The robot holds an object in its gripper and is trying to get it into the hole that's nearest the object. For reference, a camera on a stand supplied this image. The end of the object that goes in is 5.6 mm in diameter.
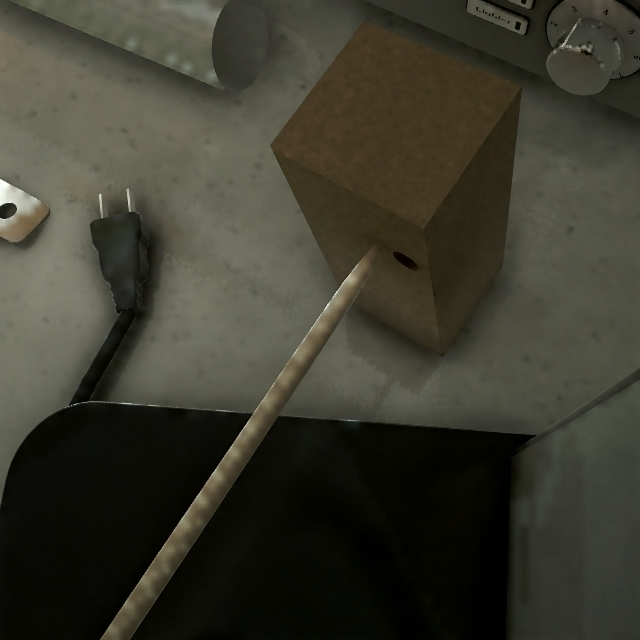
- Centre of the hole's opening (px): (405, 261)
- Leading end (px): (379, 245)
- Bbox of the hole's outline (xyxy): [392, 251, 419, 270]
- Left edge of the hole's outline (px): (393, 252)
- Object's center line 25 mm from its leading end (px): (329, 320)
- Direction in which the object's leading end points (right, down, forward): [0.55, -0.82, 0.18]
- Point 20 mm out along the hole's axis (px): (365, 319)
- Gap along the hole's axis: 1 mm
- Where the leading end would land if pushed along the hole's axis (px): (381, 242)
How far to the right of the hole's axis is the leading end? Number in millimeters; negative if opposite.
-8
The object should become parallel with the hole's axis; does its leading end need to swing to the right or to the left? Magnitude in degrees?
Right, 1°
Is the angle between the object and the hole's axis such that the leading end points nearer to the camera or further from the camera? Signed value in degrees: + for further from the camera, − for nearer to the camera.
1
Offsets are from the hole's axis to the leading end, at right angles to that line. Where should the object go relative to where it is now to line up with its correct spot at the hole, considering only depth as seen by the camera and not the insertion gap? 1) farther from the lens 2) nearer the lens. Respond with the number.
1
